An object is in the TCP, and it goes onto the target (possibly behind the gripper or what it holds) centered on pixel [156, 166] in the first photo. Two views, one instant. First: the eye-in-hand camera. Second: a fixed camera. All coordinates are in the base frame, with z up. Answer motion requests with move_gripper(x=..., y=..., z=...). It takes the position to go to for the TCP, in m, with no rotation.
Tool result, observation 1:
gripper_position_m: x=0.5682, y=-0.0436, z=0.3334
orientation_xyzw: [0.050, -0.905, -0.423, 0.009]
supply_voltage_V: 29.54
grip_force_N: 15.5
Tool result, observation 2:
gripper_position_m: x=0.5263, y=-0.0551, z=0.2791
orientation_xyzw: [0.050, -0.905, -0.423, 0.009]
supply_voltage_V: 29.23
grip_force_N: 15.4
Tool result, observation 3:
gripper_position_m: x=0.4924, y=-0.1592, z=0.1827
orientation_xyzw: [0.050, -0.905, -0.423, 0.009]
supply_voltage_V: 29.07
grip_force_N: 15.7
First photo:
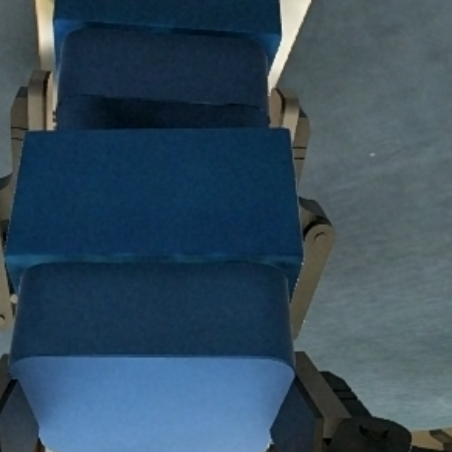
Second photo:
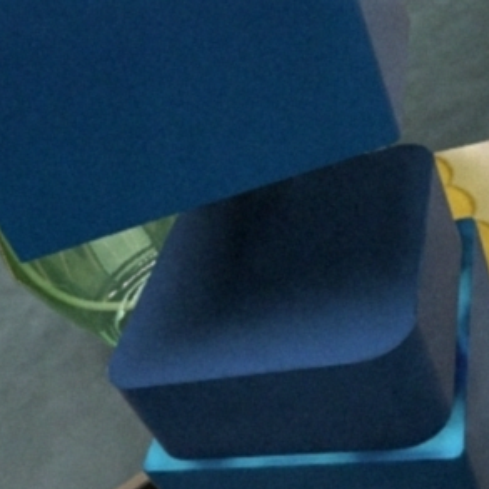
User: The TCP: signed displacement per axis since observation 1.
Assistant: x=-0.0758, y=-0.1156, z=-0.1507
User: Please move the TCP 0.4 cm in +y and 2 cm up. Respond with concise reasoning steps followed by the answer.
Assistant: Now at x=0.4924, y=-0.1592, z=0.1827
Move by x=0.0000, y=0.0040, z=0.0200
x: 0.4924 + 0.0000 = 0.4924
y: -0.1592 + 0.0040 = -0.1552
z: 0.1827 + 0.0200 = 0.2027
So: move_gripper(x=0.4924, y=-0.1552, z=0.2027)
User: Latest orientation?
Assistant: [0.050, -0.905, -0.423, 0.009]
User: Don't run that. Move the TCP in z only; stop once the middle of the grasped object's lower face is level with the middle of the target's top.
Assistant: move_gripper(x=0.4924, y=-0.1592, z=0.1597)
